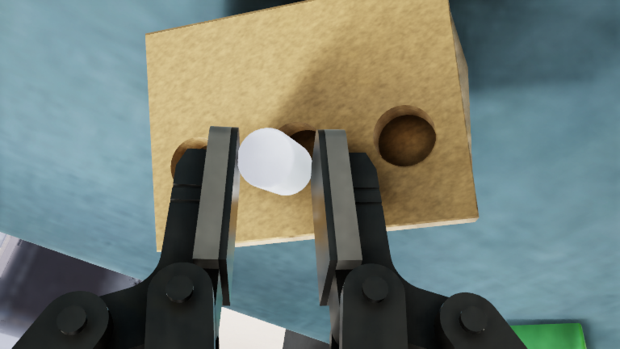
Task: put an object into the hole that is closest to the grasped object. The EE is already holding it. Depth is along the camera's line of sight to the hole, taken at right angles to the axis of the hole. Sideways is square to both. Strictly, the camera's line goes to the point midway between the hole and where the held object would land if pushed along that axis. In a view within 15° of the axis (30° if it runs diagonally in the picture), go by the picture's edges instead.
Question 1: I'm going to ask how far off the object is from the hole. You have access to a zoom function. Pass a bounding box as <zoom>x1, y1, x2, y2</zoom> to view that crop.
<zoom>210, 50, 400, 240</zoom>
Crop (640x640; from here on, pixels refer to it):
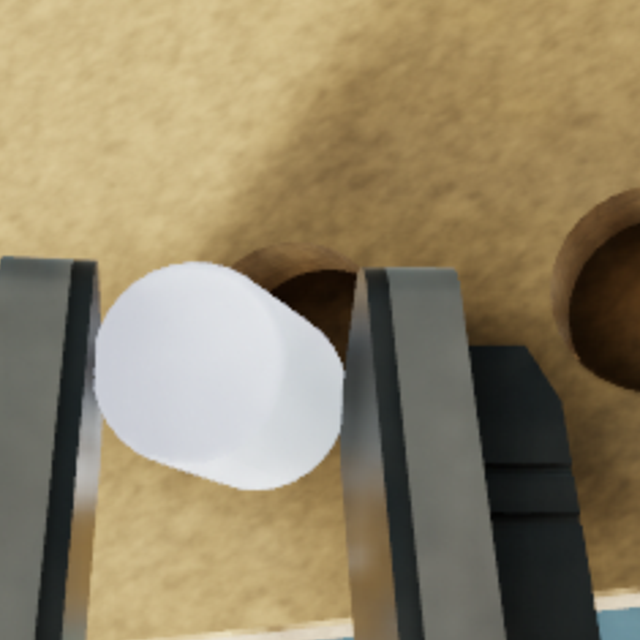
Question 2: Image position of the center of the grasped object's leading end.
(260, 399)
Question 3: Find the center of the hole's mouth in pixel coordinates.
(290, 340)
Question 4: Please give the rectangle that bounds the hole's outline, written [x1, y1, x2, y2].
[194, 241, 388, 440]
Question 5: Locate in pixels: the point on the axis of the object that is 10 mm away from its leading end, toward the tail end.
(223, 381)
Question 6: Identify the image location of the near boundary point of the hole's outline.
(376, 386)
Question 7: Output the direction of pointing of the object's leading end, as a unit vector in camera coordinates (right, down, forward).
[0.24, 0.13, 0.96]
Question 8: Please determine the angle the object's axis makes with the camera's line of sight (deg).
18
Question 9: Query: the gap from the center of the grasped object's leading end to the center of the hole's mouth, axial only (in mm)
2.1
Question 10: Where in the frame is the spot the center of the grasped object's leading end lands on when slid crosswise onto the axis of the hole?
(282, 336)
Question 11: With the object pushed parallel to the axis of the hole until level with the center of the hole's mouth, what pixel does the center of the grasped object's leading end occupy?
(267, 403)
